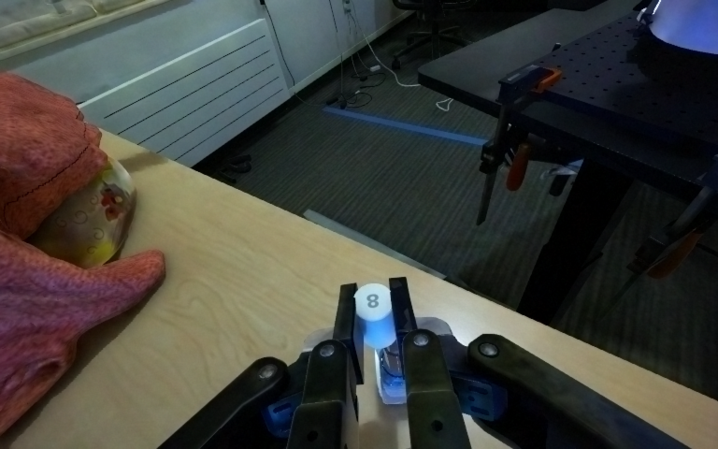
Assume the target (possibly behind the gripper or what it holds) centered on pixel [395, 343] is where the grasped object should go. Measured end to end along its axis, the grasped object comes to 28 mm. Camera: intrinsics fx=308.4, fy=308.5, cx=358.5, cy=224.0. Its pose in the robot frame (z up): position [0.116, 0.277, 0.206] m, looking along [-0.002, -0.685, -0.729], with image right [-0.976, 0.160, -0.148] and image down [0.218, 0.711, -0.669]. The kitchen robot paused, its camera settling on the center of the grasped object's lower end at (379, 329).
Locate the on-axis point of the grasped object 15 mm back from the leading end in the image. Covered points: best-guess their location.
(376, 314)

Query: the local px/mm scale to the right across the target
1.9

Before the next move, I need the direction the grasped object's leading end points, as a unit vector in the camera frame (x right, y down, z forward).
[0.14, 0.67, 0.73]

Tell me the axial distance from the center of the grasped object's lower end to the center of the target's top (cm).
2.08

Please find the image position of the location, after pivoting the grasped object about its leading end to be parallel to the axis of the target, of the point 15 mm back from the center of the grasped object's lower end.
(376, 315)

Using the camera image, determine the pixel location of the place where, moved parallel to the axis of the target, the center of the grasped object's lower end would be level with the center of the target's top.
(383, 346)

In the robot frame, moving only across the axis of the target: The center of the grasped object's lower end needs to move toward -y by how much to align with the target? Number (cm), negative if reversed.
0.02

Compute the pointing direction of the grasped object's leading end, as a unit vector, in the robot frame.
[0.00, 0.00, -1.00]

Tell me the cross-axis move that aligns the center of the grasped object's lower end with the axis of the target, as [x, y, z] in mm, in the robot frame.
[-6.2, -0.2, 0.0]

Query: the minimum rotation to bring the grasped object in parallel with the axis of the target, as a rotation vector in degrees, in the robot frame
[0, 0, 0]
